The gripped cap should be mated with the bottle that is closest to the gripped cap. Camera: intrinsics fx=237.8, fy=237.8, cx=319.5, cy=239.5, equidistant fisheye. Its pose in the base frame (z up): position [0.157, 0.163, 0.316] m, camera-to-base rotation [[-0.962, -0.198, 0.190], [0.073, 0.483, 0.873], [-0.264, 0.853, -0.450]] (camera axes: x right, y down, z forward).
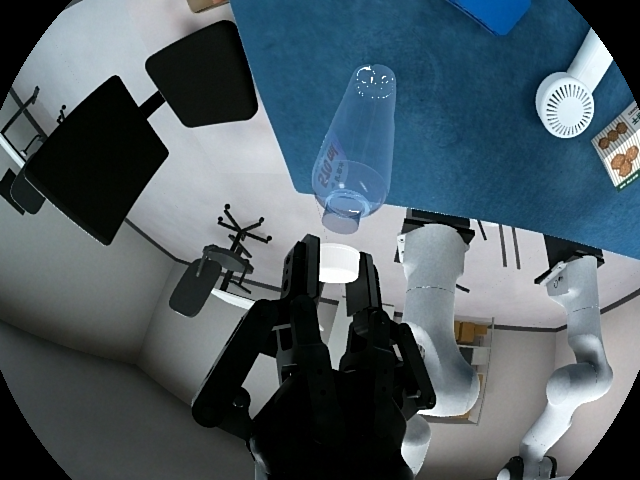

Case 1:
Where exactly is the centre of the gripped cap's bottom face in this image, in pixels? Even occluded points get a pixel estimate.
(334, 253)
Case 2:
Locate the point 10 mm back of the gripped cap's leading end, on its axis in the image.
(332, 269)
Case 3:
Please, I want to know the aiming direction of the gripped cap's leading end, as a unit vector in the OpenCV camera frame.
[0.10, -0.91, 0.41]
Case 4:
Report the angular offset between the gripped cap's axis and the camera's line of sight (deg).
69
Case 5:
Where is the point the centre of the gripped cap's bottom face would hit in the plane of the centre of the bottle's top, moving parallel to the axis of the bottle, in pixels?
(346, 208)
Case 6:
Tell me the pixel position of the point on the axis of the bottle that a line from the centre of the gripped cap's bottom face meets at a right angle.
(334, 253)
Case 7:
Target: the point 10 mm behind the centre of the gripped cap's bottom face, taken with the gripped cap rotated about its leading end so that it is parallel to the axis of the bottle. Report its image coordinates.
(330, 268)
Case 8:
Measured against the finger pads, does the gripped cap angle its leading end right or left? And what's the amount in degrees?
1° left
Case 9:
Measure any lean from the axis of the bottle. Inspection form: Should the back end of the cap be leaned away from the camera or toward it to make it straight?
The back end should be leaned 3° toward the camera.
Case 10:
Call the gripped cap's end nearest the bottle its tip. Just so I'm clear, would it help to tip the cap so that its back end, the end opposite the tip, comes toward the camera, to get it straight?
Yes
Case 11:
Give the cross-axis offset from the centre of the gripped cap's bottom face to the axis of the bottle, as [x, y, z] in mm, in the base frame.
[-0.5, -0.3, 0.0]
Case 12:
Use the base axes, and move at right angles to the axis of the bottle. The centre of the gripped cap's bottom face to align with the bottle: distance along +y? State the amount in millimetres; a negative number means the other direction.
-0.3
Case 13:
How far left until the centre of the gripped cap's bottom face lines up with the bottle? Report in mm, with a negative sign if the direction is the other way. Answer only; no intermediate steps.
-0.5
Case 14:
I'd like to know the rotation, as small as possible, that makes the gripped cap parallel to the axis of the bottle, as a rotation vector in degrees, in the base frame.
[4, 9, 0]
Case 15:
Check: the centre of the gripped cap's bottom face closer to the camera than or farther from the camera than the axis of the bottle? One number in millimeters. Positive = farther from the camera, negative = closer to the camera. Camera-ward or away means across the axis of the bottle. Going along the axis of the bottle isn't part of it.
+0.3
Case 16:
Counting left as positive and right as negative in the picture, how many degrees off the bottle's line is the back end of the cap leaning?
-10°
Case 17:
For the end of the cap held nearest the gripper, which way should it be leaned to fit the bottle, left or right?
left
